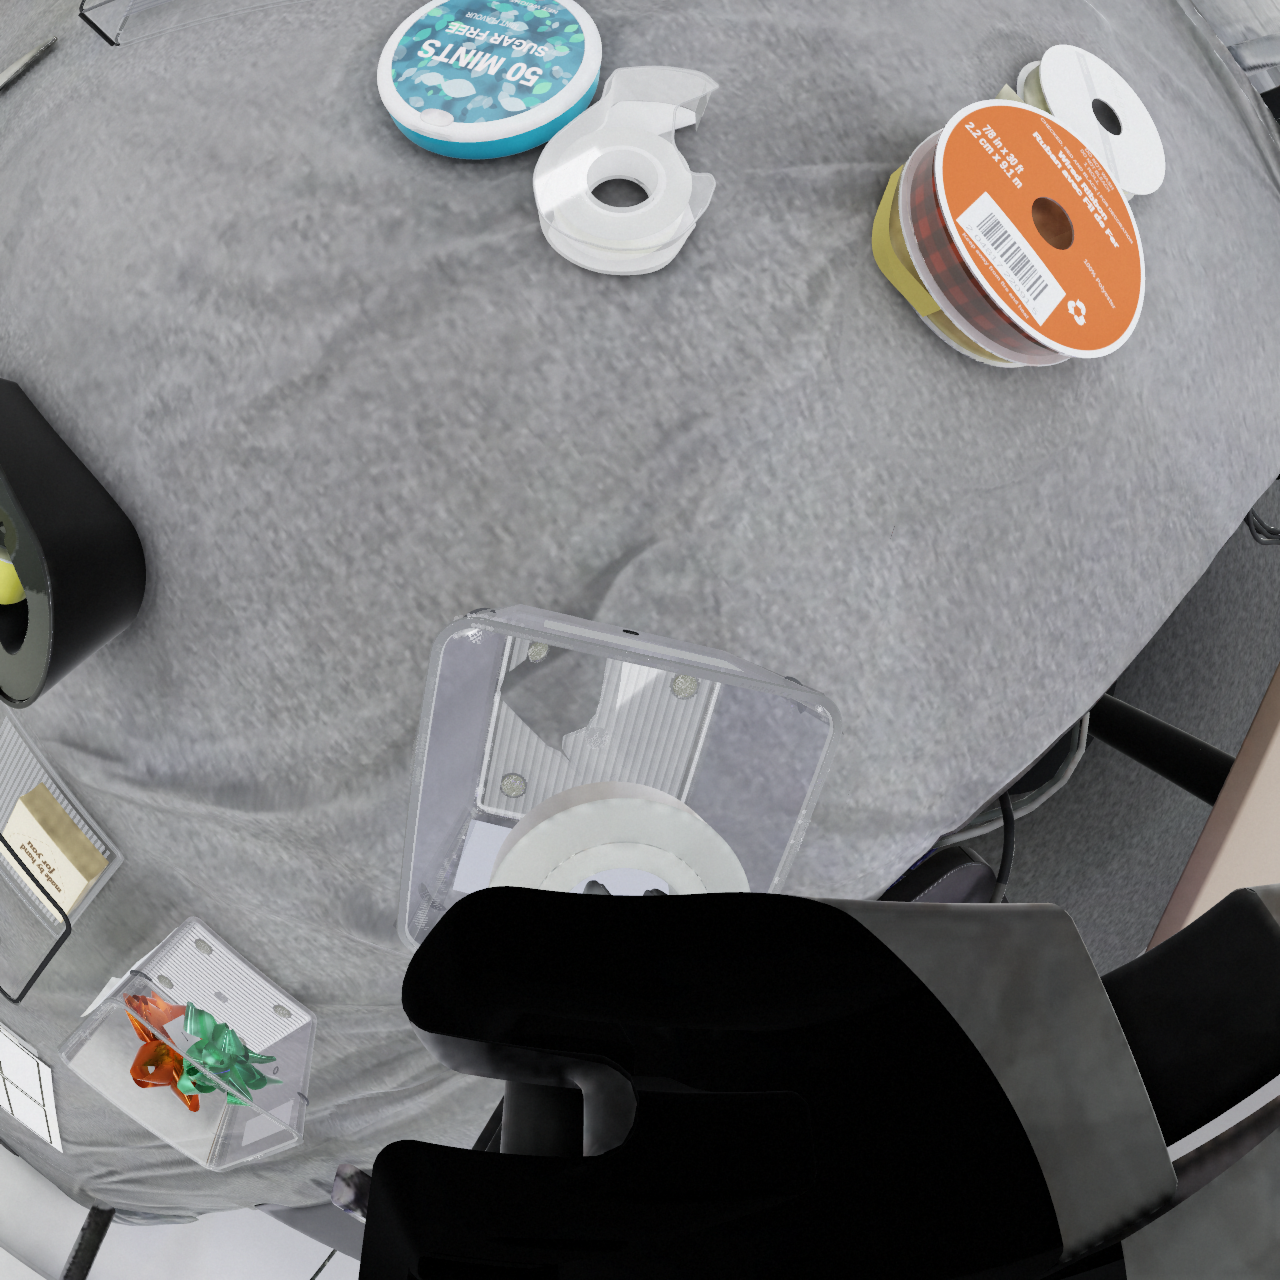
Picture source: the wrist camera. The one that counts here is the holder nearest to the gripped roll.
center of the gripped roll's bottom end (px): [610, 897]
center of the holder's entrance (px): [606, 846]
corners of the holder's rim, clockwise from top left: [445, 621], [841, 708], [725, 996], [403, 948]
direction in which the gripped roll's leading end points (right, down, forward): [-0.16, 0.04, 0.99]
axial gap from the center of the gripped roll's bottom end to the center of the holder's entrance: 0.0208 m
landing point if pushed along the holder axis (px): [606, 848]
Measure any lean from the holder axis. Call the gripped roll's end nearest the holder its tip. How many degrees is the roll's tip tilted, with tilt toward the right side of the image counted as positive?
-4.6°
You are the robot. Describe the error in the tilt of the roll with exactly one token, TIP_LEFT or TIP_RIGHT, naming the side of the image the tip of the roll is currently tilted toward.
TIP_LEFT
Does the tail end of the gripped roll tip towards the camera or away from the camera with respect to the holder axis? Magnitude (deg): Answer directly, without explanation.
towards, 15.6°
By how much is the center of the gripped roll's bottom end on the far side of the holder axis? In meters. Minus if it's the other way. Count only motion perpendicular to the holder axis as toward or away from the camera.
0.0004
